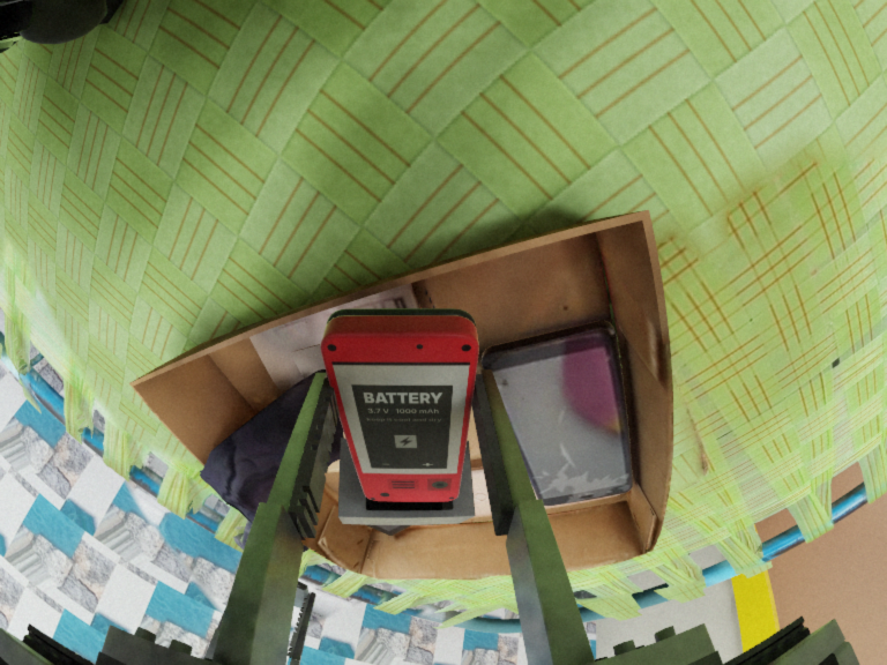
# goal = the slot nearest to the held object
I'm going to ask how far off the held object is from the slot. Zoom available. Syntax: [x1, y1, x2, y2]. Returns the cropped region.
[320, 320, 590, 590]
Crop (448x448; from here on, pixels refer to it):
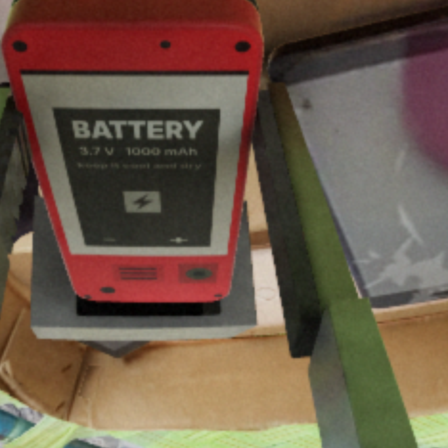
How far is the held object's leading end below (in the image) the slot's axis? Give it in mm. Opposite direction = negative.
-2
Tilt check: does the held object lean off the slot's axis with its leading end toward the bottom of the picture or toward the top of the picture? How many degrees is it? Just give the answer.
down, 14°
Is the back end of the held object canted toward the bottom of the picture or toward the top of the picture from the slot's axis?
up
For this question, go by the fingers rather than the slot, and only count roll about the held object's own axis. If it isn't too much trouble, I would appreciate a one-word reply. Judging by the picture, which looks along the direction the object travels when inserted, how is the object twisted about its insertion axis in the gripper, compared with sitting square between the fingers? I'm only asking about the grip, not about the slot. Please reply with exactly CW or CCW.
CW
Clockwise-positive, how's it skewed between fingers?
+2°
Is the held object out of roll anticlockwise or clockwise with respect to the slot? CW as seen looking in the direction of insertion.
clockwise
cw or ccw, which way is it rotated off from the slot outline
cw
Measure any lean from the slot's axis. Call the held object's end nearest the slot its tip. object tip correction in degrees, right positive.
-9
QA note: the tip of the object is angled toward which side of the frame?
Right
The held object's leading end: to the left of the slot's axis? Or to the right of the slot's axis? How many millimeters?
0 mm
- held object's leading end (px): (152, 285)
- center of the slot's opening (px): (148, 297)
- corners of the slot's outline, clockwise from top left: (75, 276), (218, 276), (221, 314), (75, 315)
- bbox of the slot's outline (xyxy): [75, 276, 221, 315]
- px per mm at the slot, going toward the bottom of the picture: 3.0
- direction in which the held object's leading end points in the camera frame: [-0.03, 0.75, 0.66]
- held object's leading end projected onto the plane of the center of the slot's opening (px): (148, 291)
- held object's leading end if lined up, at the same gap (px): (152, 291)
